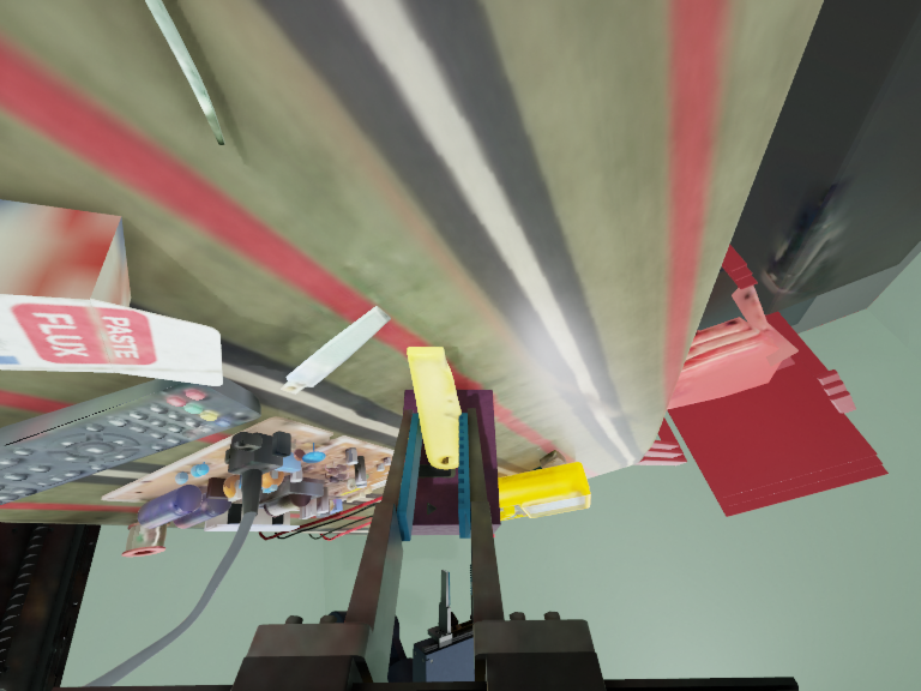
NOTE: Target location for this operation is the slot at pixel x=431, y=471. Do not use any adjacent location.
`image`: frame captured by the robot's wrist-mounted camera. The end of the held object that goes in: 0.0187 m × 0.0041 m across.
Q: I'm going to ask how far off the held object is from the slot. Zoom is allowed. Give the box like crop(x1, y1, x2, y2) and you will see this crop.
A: crop(390, 370, 510, 490)
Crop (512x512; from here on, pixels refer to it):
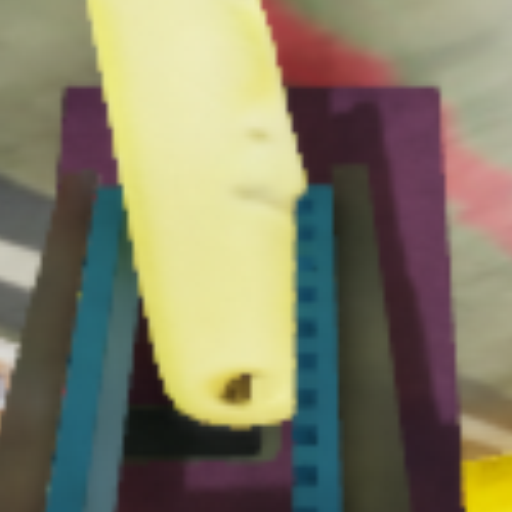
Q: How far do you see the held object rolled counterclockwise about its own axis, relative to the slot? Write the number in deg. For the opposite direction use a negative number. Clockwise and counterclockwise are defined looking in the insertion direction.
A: 1
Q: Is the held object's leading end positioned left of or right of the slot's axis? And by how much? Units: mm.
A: right, 8.6 mm
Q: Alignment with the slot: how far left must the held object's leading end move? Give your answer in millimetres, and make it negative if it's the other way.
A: 8.6
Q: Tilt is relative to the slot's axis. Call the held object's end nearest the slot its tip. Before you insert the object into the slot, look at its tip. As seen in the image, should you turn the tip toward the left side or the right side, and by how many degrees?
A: The left side, 4 degrees
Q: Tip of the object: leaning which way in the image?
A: Right
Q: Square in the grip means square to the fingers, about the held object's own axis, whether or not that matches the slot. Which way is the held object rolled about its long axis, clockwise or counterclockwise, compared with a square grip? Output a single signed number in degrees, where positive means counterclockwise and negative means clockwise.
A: 1
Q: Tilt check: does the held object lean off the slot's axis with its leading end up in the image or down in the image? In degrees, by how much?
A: down, 12°
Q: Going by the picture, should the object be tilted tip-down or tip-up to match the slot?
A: tip-up
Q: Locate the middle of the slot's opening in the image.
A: [180, 433]
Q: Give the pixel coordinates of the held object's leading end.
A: [248, 414]
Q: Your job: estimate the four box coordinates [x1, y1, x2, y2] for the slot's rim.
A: [96, 408, 262, 458]
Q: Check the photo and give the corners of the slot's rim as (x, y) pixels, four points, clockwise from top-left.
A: [99, 409], [262, 408], [262, 457], [96, 458]
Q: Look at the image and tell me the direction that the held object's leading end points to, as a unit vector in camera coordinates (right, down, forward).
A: [0.06, 0.69, 0.72]
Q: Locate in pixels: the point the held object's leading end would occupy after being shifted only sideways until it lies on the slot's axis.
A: [177, 419]
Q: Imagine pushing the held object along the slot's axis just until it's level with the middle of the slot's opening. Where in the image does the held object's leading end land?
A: [249, 428]
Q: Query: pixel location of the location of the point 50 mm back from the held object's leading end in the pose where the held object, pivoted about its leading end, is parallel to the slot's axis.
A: [242, 274]
